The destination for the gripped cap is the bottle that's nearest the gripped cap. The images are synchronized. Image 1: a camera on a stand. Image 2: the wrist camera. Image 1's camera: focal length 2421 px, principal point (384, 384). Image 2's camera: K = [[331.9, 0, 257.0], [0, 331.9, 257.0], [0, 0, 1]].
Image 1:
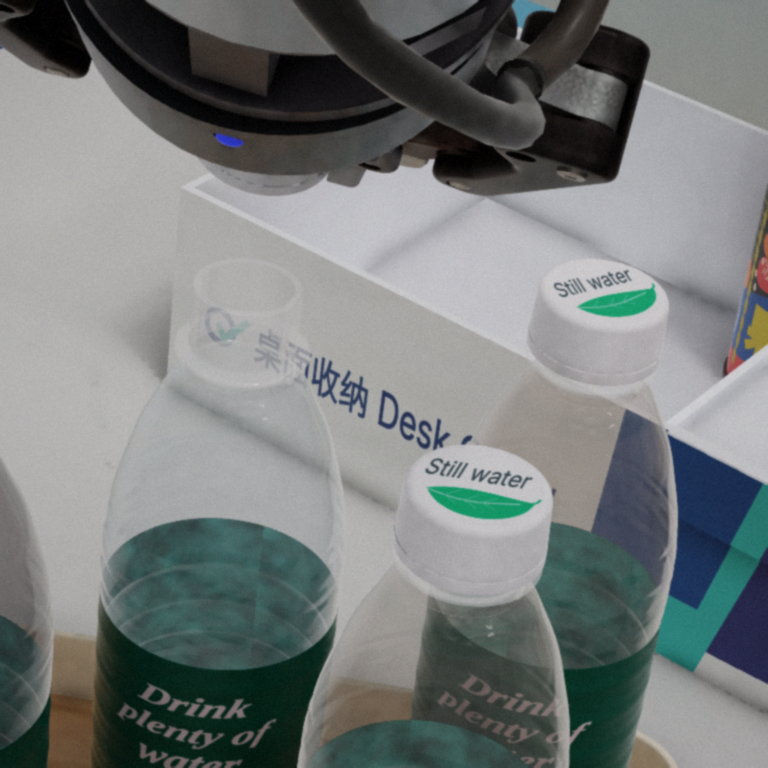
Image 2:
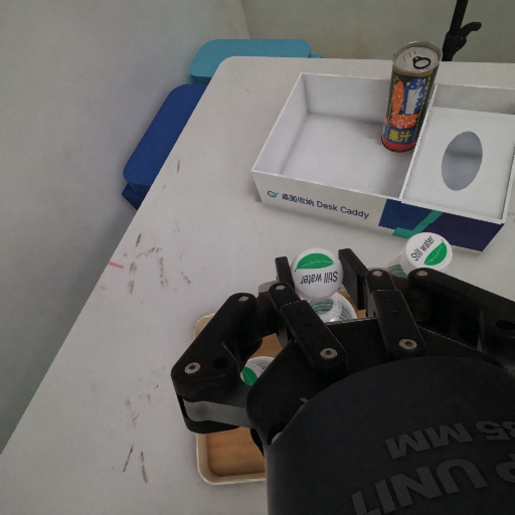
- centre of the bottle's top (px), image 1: (248, 286)
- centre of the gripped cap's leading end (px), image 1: (262, 144)
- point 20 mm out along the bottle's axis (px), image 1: (255, 211)
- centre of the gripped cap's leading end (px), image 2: (314, 276)
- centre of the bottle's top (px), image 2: (319, 299)
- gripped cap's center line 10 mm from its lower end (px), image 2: (315, 273)
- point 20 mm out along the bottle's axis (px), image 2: (317, 290)
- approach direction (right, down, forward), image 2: [0.22, 0.42, 0.88]
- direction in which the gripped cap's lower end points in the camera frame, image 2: [0.06, 0.21, 0.98]
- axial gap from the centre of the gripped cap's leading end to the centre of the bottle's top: 35.0 mm
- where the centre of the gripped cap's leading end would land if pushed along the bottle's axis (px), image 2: (317, 294)
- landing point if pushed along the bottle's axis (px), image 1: (250, 276)

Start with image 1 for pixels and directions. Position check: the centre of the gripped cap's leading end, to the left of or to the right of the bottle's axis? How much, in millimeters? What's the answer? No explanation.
0.3 mm right

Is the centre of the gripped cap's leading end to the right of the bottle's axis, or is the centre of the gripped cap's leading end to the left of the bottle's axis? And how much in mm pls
0.3 mm right

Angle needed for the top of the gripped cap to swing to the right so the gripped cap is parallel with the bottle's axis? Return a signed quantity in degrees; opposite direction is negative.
-6

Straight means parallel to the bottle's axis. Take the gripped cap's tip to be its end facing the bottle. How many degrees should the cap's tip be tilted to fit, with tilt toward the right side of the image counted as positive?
6°

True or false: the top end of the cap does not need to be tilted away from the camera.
False

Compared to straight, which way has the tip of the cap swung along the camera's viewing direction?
Away from the camera

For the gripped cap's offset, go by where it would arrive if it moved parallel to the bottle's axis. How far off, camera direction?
4.4 mm too far from the camera.

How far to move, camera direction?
4.4 mm toward the camera.

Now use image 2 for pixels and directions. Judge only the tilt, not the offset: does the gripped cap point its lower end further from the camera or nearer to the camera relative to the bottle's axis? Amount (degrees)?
14° further

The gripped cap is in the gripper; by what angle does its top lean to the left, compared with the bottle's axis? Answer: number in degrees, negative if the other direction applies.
-8

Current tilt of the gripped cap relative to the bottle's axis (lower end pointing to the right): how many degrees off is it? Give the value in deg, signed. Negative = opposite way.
-8
